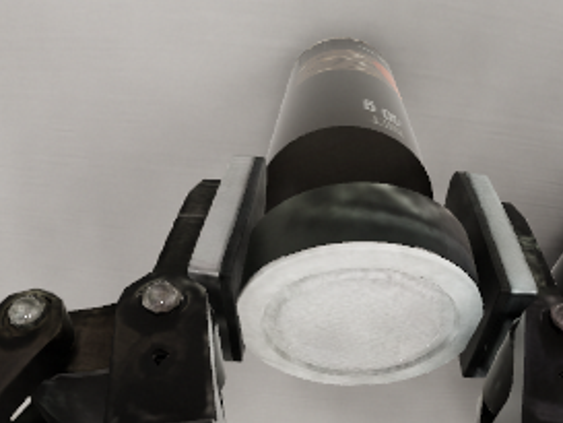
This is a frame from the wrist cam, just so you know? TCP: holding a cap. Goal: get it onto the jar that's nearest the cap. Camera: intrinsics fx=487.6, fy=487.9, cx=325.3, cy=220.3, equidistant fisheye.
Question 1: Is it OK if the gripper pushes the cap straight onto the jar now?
Not yet. Tilt the cap's rear end 11.4° to the near side, pivoting on its leading end. Shift the cap 2.0 mm left and 3.6 mm to the far side. Then slide it straight on.
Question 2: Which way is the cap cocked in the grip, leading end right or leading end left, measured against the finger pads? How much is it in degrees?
Left, 1.1°
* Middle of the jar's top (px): (345, 208)
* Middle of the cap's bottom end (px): (357, 269)
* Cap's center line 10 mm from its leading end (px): (358, 316)
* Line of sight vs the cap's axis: 50.6°
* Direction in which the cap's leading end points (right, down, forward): [0.02, -0.71, 0.71]
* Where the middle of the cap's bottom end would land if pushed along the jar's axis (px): (353, 194)
